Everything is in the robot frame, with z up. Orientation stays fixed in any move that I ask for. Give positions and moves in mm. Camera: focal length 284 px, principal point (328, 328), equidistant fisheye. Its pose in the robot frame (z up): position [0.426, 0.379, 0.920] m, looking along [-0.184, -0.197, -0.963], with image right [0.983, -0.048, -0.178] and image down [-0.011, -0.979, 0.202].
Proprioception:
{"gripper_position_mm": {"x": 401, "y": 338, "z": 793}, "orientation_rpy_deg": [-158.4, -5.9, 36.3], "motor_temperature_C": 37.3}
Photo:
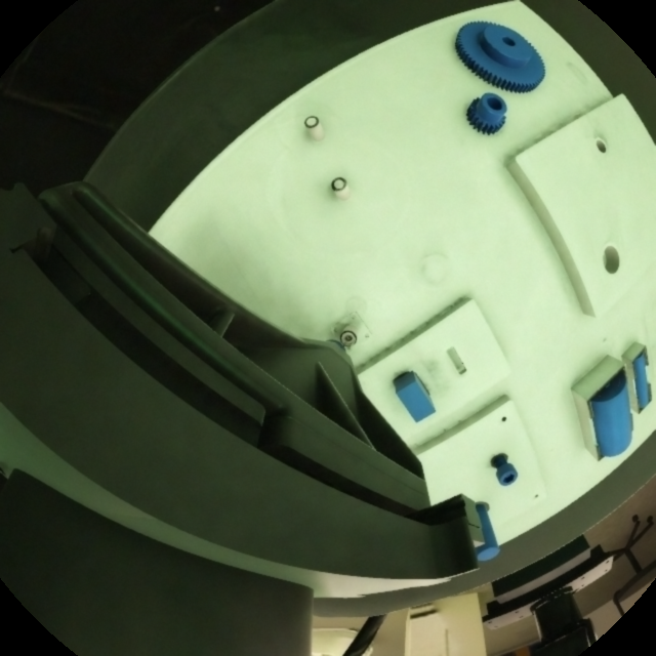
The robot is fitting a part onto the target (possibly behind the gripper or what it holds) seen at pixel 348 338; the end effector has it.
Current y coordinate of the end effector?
338
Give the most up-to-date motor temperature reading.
37.3 C
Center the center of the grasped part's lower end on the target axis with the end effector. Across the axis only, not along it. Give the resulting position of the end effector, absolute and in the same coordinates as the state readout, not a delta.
{"x": 409, "y": 344, "z": 793}
